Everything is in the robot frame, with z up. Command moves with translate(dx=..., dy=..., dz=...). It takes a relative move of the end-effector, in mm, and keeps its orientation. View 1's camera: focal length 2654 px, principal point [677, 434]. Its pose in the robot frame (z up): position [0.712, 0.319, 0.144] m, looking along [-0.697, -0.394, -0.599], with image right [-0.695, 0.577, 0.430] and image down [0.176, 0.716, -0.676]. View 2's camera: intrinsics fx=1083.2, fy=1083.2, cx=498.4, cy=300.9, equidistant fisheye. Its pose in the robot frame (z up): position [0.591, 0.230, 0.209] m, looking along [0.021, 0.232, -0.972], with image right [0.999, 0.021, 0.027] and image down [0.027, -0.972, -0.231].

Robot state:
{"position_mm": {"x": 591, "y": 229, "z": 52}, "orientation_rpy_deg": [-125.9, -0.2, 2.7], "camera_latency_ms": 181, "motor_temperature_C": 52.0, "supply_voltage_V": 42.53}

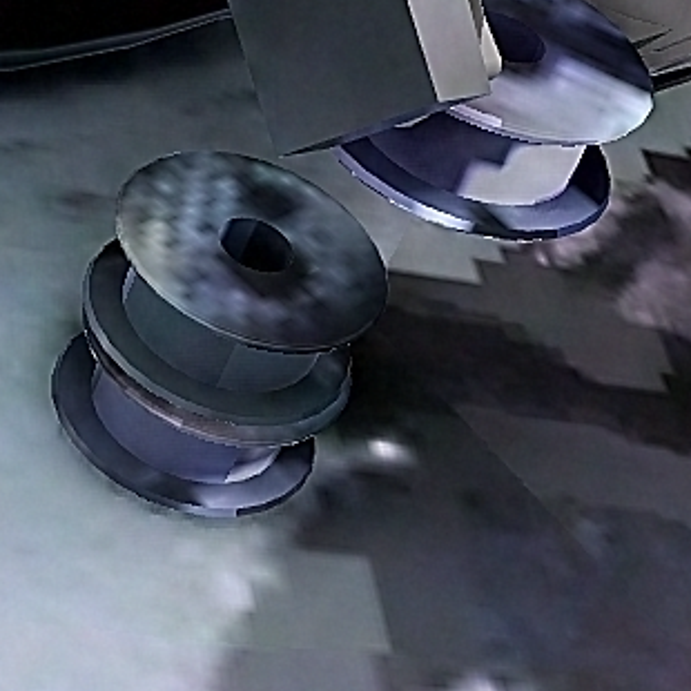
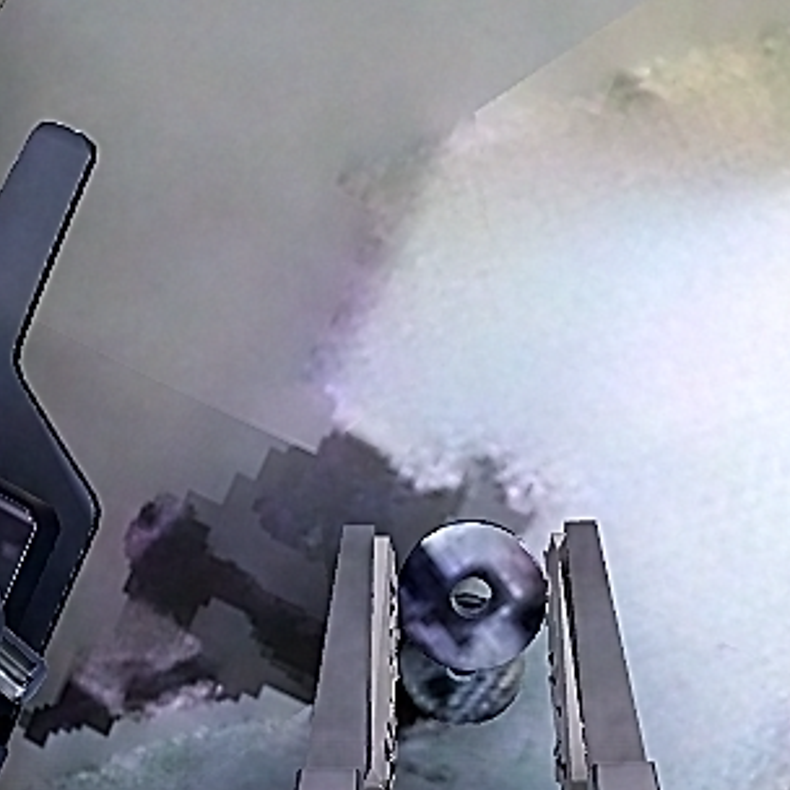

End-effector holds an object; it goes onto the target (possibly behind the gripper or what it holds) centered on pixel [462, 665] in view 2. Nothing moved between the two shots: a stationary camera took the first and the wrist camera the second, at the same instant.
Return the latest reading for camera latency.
181 ms
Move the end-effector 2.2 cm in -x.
translate(dx=-22, dy=0, dz=0)
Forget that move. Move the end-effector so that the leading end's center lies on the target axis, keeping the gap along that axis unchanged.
translate(dx=-1, dy=-14, dz=0)
